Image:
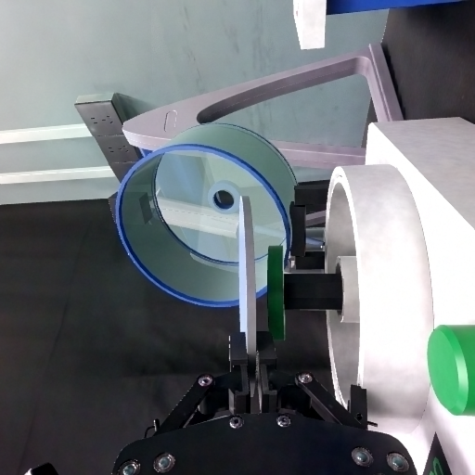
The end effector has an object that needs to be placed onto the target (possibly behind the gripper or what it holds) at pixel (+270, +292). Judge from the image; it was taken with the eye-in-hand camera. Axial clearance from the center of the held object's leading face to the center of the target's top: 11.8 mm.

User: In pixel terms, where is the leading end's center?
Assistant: x=248, y=292
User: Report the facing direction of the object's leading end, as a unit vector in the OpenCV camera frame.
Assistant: [1.00, -0.01, 0.02]
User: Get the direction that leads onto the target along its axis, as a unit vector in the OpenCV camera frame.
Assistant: [0.99, -0.02, -0.14]
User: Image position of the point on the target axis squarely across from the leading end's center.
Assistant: x=249, y=292
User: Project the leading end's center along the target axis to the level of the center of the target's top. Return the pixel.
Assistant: x=269, y=292
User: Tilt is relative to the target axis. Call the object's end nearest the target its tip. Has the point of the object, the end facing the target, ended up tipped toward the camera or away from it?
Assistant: Away from it
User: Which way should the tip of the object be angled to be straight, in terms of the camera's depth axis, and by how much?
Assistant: Toward the camera, 9°
